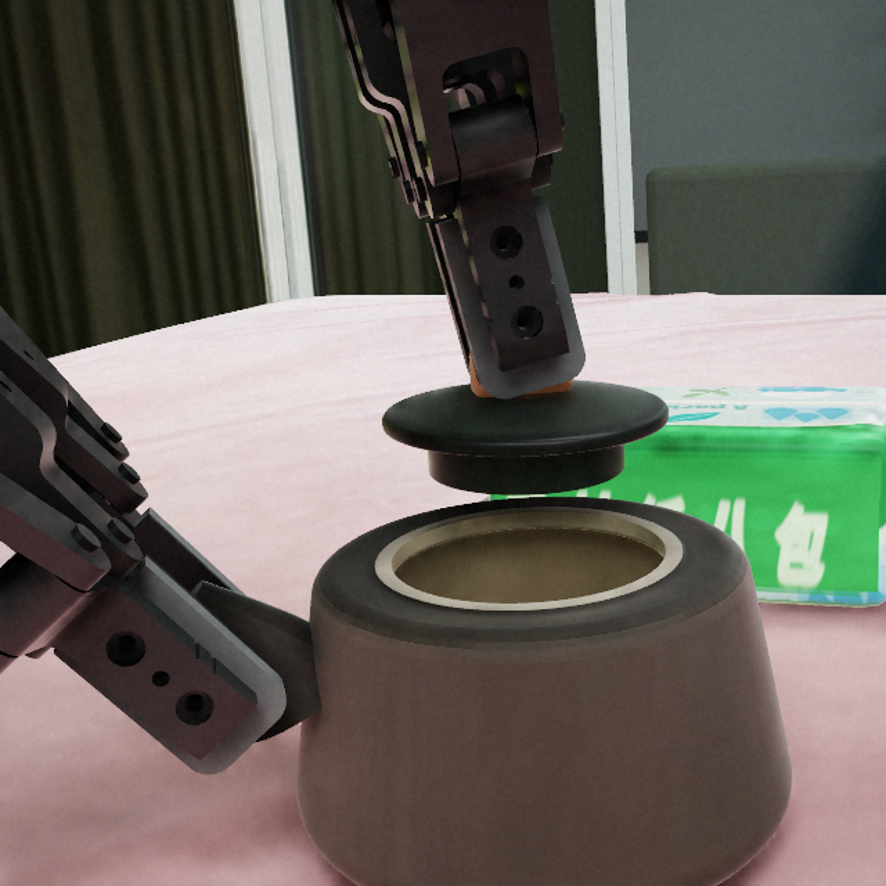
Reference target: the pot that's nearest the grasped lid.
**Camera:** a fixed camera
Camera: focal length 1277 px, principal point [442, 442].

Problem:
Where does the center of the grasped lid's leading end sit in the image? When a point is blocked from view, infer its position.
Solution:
[526, 468]

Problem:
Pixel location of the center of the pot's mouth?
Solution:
[527, 552]

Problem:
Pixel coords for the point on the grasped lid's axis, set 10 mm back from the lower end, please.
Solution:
[524, 422]

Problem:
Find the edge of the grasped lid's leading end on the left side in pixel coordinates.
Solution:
[428, 471]

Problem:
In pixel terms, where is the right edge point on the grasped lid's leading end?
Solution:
[624, 464]

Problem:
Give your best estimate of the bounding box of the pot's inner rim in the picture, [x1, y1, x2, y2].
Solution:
[391, 511, 666, 603]

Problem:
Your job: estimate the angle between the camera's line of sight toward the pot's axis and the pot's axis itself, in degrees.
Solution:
70.7

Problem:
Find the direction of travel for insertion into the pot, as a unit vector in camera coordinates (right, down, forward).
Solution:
[0.08, 0.97, 0.24]

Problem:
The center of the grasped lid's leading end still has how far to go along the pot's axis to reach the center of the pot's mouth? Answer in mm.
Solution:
10.1 mm

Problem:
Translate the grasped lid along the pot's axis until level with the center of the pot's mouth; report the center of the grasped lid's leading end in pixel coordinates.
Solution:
[529, 512]

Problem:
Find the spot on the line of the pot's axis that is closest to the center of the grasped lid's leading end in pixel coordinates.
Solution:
[524, 504]

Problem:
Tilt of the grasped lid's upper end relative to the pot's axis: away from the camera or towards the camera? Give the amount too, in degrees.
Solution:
0.2° away

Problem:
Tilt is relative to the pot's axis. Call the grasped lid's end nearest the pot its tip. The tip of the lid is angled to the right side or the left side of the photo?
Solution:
It is angled to the left side.

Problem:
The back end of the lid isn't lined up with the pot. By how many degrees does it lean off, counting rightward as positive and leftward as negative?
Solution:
+1.8°

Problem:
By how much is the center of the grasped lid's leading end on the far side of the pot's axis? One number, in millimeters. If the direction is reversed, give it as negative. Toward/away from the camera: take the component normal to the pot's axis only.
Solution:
+26.1

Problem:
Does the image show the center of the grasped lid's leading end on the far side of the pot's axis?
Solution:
yes

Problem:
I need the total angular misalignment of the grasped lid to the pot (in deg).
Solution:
1.8
